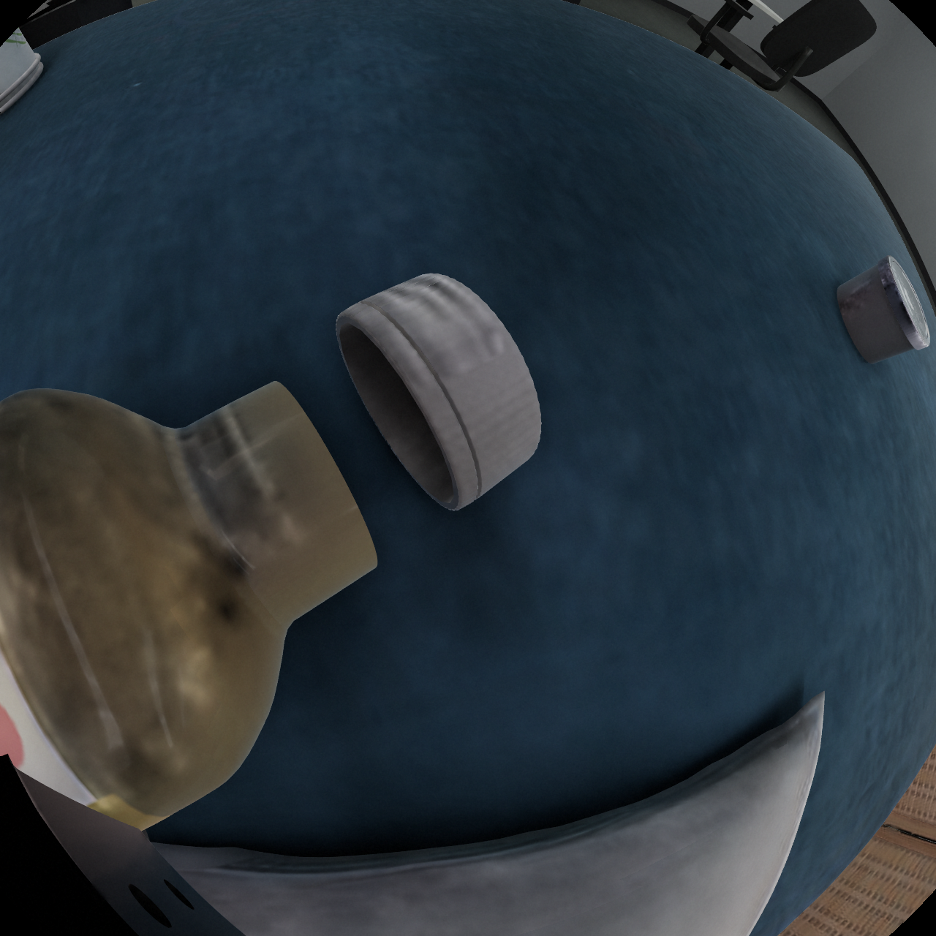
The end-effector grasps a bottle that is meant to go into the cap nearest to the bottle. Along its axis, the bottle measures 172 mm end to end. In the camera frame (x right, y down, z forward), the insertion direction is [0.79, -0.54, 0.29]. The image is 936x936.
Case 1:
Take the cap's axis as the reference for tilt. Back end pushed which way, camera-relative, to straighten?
Away from the camera.

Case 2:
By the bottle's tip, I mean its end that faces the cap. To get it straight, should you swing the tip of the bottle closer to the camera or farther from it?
closer

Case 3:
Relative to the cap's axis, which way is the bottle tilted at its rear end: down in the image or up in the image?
Up

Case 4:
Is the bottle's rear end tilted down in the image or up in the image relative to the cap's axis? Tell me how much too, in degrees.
Up, 3.7 deg

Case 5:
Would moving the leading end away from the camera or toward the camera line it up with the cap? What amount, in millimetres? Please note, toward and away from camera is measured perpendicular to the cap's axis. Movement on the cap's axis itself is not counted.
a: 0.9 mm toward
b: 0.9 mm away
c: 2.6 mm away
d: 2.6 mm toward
c

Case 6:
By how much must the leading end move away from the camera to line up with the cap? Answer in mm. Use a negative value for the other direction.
2.6
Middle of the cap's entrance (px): (391, 416)
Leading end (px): (318, 477)
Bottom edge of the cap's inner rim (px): (445, 503)
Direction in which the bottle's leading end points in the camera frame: [0.76, -0.47, 0.45]
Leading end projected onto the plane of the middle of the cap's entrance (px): (401, 425)
